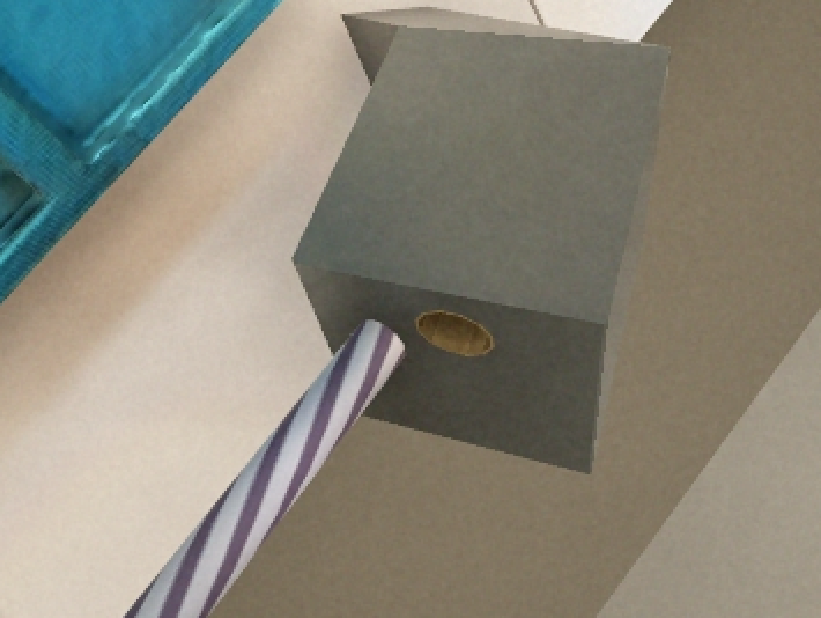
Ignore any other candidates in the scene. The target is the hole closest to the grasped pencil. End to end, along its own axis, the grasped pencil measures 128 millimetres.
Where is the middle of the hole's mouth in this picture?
(454, 333)
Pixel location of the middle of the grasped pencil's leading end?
(383, 337)
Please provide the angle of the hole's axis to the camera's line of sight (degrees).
62
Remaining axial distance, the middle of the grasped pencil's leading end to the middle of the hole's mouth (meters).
0.0028 m
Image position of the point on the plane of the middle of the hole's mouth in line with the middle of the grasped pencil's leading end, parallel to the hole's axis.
(390, 320)
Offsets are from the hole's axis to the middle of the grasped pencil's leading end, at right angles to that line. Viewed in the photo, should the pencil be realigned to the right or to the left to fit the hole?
Right
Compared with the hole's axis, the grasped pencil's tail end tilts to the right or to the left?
Left
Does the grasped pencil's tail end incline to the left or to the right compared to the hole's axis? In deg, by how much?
15 degrees left
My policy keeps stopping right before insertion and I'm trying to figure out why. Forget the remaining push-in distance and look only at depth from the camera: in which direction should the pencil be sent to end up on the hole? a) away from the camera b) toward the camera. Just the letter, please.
b
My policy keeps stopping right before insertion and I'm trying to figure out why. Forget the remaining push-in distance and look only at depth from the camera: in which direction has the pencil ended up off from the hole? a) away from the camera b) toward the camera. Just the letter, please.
a
